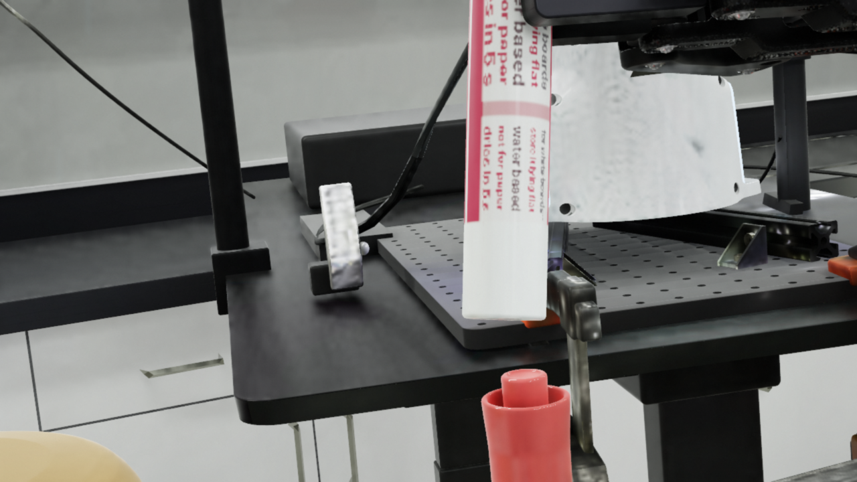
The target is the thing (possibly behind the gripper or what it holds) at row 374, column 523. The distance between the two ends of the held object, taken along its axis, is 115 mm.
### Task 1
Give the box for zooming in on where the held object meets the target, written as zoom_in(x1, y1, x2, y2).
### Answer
zoom_in(370, 152, 700, 482)
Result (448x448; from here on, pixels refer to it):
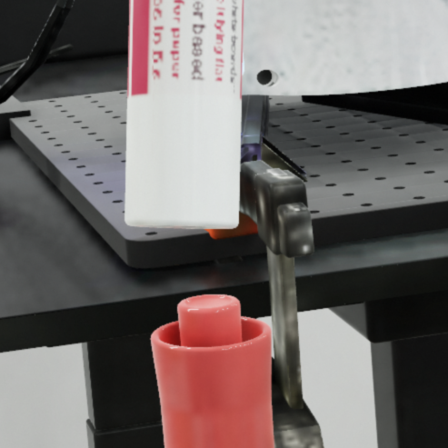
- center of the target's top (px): (208, 301)
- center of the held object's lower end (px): (181, 227)
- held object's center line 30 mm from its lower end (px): (185, 27)
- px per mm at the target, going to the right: 6.5
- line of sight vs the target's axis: 75 degrees
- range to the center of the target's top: 26.4 cm
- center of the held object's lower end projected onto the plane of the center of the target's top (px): (188, 316)
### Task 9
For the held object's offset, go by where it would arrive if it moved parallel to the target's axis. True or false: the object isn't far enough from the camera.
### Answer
True
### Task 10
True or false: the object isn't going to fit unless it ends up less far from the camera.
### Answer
False
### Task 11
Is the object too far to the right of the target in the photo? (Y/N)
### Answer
N
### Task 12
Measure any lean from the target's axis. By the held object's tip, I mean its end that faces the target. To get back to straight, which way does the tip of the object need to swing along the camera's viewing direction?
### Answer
Away from the camera
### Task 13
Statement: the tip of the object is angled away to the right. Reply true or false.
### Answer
false
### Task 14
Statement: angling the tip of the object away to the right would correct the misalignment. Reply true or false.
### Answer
true
